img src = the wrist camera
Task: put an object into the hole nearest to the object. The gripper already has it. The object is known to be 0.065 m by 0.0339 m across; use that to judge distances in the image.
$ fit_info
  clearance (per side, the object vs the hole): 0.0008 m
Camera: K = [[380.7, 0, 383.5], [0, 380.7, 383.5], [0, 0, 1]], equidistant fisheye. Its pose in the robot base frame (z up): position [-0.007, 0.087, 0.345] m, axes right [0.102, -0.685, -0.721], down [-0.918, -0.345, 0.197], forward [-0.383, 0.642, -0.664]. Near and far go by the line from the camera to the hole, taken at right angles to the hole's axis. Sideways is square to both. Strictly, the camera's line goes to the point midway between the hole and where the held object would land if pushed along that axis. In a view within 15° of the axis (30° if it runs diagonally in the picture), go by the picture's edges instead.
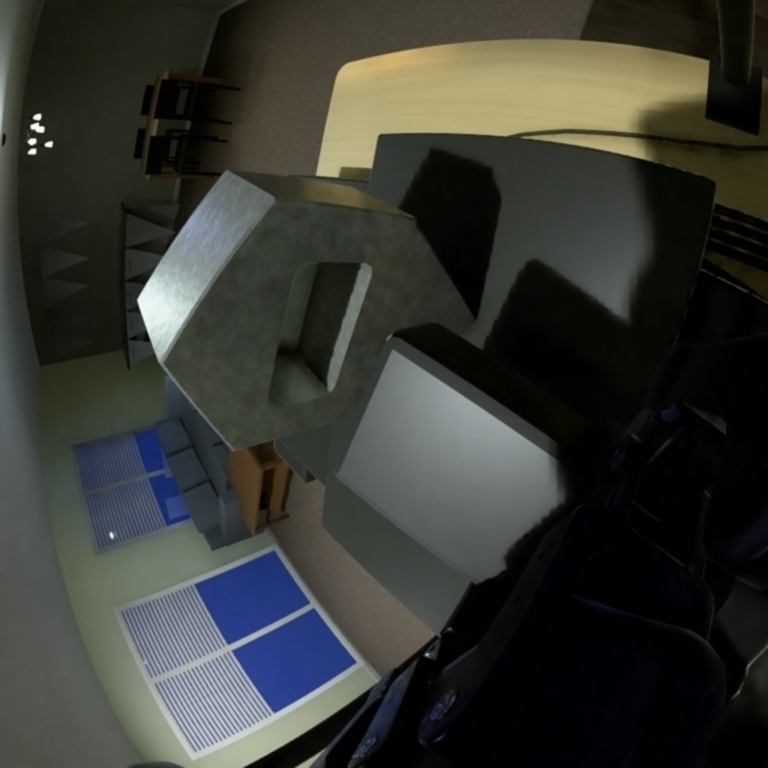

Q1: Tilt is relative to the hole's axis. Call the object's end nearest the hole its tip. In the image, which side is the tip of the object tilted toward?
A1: Left
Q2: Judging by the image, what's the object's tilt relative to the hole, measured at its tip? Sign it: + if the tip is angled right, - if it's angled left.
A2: -9.1°
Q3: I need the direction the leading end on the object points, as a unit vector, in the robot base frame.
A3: [0.29, 0.93, 0.23]
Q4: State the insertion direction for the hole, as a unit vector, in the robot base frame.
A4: [0.30, 0.95, 0.00]
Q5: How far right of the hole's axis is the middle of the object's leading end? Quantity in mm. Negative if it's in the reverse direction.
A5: 1
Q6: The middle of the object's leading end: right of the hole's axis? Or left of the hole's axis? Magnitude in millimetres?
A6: right, 1 mm
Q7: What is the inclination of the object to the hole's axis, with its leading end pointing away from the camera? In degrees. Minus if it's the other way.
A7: -9.9
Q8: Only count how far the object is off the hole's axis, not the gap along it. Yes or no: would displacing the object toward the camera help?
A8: Yes
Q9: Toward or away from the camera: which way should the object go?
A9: Toward the camera
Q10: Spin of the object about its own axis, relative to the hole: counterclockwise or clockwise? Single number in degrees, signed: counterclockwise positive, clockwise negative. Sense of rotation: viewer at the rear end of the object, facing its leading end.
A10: -4.7
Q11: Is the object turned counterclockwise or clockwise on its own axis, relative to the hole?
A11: clockwise
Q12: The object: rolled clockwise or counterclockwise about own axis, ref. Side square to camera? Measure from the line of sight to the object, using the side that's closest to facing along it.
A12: counterclockwise
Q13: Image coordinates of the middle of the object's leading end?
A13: (377, 396)
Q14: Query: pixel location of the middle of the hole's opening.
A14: (317, 339)
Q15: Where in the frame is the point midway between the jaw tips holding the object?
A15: (556, 514)
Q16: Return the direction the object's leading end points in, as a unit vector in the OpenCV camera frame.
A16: [-0.77, -0.54, 0.33]
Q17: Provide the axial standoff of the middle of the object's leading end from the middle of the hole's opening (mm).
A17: 32 mm
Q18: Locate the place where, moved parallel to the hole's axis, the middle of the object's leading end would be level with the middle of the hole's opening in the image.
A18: (330, 348)
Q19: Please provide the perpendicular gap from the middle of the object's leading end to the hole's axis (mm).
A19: 10 mm
